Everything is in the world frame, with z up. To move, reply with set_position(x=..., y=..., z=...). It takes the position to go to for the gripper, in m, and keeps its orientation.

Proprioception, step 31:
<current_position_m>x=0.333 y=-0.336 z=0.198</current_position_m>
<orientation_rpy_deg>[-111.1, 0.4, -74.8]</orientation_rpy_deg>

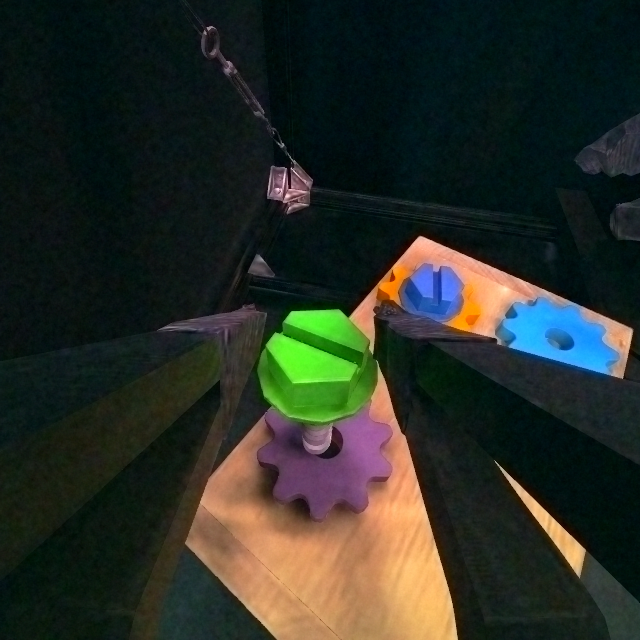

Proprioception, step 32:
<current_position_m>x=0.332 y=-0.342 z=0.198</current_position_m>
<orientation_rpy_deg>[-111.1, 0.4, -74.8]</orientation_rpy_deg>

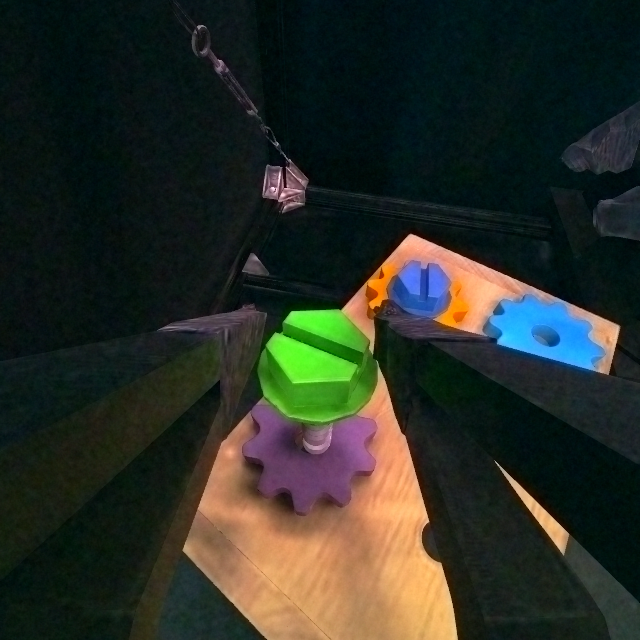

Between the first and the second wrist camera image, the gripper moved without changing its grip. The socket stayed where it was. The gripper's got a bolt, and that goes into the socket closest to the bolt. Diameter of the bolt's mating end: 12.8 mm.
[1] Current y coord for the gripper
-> -0.342 m
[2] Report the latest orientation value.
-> [-111.1, 0.4, -74.8]
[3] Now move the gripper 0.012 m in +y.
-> set_position(x=0.332, y=-0.330, z=0.198)
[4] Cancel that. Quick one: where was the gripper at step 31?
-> x=0.333 y=-0.336 z=0.198
